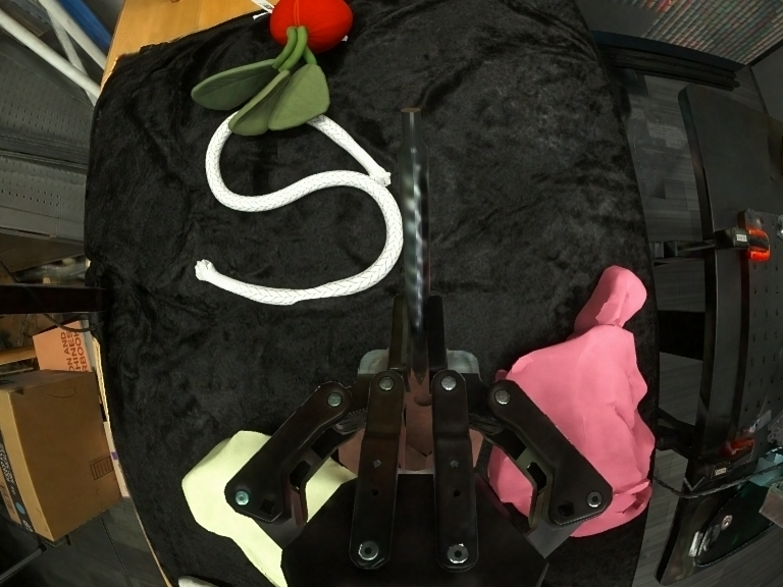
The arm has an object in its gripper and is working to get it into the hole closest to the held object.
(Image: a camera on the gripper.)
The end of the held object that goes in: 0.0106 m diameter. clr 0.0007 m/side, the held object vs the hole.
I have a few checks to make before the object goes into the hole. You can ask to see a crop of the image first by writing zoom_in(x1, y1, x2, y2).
zoom_in(370, 320, 490, 440)
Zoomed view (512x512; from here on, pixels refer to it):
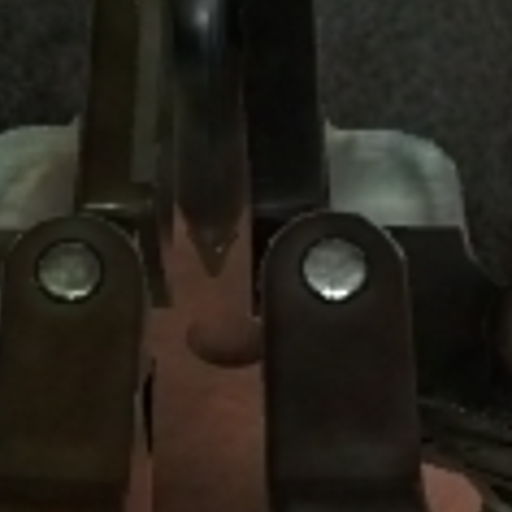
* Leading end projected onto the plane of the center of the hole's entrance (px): [204, 356]

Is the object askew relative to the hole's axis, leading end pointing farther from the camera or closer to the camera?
Farther

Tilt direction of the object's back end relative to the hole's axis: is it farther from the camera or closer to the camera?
Closer

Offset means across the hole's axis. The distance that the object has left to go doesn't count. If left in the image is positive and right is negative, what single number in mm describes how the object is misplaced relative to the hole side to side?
+3 mm
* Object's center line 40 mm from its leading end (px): [209, 72]
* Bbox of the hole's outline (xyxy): [185, 313, 273, 368]
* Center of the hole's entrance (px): [229, 340]
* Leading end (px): [213, 270]
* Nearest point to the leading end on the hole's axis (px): [239, 255]
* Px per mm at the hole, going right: 7.3
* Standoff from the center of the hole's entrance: 15 mm
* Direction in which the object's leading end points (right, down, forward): [0.07, 0.73, 0.68]

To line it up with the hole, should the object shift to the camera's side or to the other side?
the other side

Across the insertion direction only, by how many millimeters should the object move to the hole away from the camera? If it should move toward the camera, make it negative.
+4 mm
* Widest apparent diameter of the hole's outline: 88 px
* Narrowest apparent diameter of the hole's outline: 54 px
